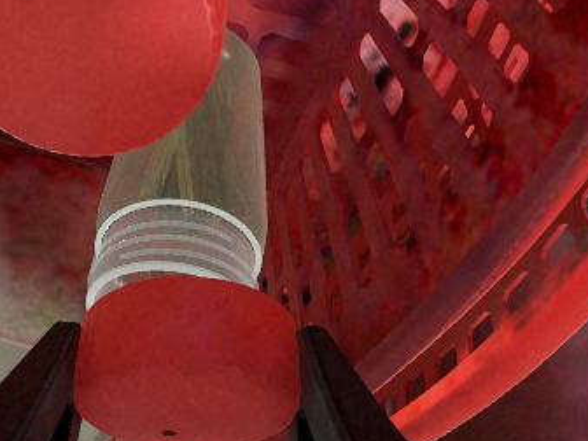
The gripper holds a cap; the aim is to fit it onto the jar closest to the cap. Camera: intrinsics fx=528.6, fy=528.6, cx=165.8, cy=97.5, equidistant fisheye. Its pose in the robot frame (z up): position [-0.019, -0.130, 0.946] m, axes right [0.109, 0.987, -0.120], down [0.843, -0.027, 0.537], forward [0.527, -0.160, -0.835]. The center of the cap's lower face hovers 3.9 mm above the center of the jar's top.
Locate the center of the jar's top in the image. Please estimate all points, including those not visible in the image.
(169,318)
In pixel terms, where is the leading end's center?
(188,341)
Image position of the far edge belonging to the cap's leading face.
(181,389)
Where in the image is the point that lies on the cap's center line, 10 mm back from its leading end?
(186,385)
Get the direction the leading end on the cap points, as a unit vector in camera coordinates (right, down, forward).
[0.06, -0.52, 0.85]
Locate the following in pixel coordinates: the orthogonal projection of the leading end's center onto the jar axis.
(166,334)
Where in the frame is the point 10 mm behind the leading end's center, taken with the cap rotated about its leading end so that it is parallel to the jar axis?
(183,385)
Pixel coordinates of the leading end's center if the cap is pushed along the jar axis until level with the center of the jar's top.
(190,325)
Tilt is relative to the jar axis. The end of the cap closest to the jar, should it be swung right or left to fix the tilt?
It should be swung right.
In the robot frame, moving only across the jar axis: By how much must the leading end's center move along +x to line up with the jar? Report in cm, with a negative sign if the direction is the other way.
-0.24
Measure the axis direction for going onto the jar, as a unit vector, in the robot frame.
[0.00, 0.00, -1.00]
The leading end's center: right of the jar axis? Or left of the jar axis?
right
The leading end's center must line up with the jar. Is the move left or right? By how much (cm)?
0.45 cm left
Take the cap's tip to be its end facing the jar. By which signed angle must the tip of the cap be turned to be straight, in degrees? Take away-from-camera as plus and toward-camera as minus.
-2°
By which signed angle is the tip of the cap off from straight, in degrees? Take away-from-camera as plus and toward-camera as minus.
+2°
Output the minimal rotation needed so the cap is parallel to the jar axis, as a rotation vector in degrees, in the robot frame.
[3, 1, 0]
